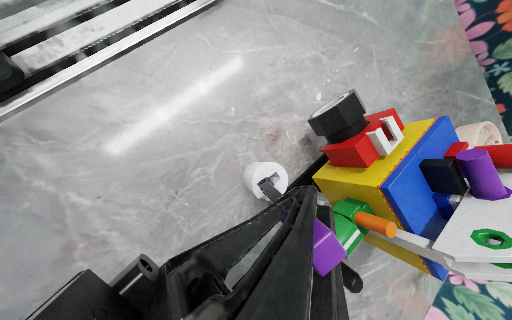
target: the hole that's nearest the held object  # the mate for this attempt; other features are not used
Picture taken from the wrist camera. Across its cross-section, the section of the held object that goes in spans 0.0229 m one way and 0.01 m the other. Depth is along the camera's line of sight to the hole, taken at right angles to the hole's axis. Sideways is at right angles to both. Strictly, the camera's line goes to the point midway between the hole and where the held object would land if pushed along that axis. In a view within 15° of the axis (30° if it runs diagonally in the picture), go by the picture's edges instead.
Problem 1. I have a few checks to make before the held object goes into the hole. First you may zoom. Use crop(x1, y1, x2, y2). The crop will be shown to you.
crop(220, 140, 320, 240)
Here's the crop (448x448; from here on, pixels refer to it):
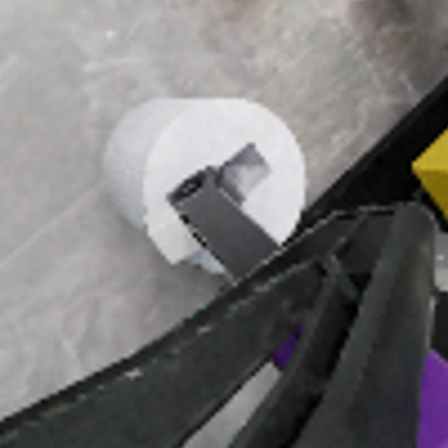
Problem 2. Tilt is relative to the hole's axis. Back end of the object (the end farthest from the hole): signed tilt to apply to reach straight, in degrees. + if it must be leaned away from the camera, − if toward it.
5°
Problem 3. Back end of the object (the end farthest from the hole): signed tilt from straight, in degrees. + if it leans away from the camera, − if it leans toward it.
-5°
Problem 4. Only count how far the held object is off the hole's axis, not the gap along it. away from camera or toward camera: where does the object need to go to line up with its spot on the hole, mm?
away from camera, 10 mm
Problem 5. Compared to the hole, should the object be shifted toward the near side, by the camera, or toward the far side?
Toward the far side, 10 mm.
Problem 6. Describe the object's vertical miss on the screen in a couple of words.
Too far down
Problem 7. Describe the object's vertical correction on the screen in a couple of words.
Move it up
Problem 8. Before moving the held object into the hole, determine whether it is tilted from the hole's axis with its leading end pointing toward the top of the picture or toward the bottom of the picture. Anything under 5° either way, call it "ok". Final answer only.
up
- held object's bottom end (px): x=187, y=201
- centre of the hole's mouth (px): x=229, y=184
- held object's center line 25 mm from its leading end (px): x=211, y=230
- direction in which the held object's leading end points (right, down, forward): [-0.16, -0.08, 0.98]
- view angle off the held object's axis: 18°
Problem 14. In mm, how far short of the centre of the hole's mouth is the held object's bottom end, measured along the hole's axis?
Can't tell exactly from this far: about 0 to 8 mm. A closer look would help.
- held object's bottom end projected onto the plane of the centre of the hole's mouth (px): x=185, y=200
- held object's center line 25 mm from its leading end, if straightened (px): x=226, y=218
